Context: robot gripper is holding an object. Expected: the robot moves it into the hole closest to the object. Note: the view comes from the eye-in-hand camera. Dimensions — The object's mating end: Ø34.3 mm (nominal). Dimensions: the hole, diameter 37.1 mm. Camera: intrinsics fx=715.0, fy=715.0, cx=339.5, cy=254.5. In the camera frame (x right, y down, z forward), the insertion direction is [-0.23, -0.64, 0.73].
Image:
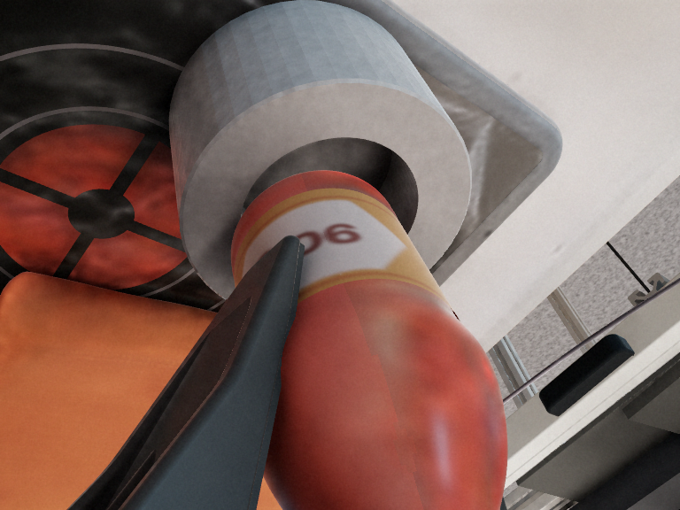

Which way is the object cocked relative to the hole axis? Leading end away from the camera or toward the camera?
Away

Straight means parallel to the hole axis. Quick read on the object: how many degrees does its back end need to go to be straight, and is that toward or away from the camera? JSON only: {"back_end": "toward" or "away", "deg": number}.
{"back_end": "away", "deg": 13}

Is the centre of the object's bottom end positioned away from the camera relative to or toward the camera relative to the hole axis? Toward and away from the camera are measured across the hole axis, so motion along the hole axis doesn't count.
Away

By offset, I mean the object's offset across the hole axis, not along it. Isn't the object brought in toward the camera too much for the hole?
No

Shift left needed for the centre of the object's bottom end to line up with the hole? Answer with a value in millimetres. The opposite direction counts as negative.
-5

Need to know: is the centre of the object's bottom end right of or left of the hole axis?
Left
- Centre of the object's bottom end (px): (315, 245)
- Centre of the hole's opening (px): (331, 216)
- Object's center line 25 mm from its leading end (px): (339, 312)
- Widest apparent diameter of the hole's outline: 183 px
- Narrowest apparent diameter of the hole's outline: 140 px
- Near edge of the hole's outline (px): (307, 143)
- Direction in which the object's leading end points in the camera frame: [-0.19, -0.47, 0.86]
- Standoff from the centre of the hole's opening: 4 mm
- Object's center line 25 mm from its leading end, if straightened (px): (345, 335)
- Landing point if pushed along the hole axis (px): (312, 234)
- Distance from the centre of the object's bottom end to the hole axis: 6 mm
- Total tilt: 13 deg
